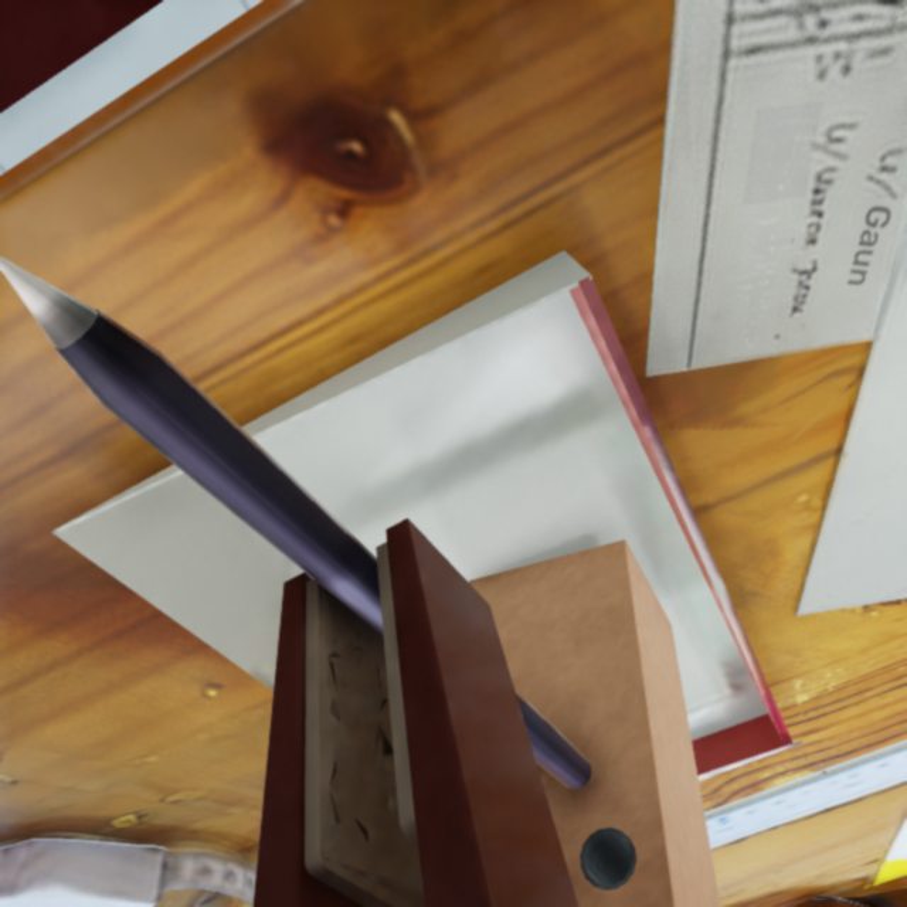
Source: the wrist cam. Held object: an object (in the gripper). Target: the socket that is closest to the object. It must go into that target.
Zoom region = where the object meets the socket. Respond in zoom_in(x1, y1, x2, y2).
zoom_in(400, 607, 700, 907)
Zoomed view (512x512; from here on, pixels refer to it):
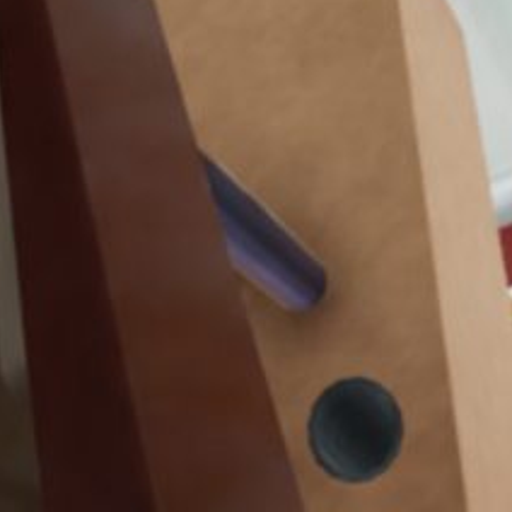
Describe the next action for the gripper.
Tilt the object's back end 3° to the right and 2° toward the top of the picture, pivoting on its leading end. Move the object 3.4 mm to the right and 15.8 mm toward the bottom of the picture. Then guide it straight in.
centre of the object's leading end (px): [304, 285]
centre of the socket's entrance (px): [354, 428]
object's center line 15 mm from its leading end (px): [247, 235]
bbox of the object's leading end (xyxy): [277, 256, 331, 314]
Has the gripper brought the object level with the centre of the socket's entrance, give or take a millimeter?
yes
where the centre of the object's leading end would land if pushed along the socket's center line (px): [306, 287]
